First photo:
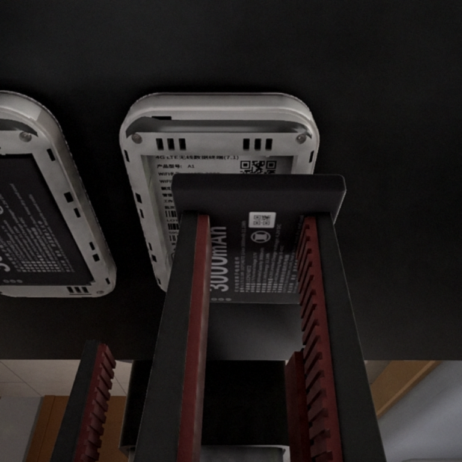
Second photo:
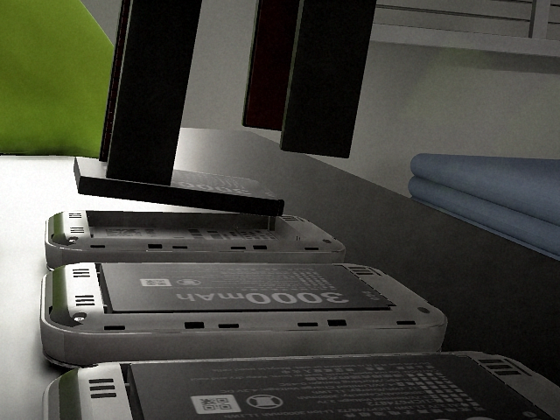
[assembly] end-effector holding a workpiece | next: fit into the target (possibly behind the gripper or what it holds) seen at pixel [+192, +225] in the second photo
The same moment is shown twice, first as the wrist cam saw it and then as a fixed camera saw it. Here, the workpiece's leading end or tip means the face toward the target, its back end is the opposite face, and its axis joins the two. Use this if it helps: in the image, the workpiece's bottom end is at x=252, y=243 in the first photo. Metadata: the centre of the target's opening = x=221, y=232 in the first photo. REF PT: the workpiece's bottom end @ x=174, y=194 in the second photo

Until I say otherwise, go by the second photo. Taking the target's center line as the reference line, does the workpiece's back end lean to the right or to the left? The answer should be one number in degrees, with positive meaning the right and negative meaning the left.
6
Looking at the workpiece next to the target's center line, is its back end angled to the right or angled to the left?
right
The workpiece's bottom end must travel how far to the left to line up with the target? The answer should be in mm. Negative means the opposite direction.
-7.4
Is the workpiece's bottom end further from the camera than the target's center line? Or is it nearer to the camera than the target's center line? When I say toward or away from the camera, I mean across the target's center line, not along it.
further
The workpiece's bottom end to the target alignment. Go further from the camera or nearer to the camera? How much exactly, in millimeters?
10.6 mm nearer
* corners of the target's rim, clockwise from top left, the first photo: x=138, y=153, x=299, y=153, x=276, y=285, x=169, y=285
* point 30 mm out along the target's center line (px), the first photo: x=219, y=300
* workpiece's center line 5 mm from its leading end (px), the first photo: x=252, y=255
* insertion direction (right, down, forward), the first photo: [0.00, -0.77, 0.63]
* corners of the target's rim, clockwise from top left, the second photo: x=84, y=210, x=274, y=214, x=310, y=241, x=89, y=238
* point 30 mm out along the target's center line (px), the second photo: x=196, y=147
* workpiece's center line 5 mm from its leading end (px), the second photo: x=176, y=182
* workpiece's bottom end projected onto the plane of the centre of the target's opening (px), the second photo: x=173, y=218
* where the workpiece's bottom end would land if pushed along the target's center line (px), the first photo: x=252, y=223
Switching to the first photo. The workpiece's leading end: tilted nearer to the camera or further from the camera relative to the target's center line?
nearer
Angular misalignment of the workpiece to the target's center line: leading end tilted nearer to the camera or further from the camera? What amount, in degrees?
5 deg nearer
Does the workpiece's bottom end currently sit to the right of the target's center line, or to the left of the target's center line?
right
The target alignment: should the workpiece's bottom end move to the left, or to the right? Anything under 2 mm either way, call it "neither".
left
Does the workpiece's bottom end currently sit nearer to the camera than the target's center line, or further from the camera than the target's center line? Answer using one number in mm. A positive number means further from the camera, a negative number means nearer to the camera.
-5.4
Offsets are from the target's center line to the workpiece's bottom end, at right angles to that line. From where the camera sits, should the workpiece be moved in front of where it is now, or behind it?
behind
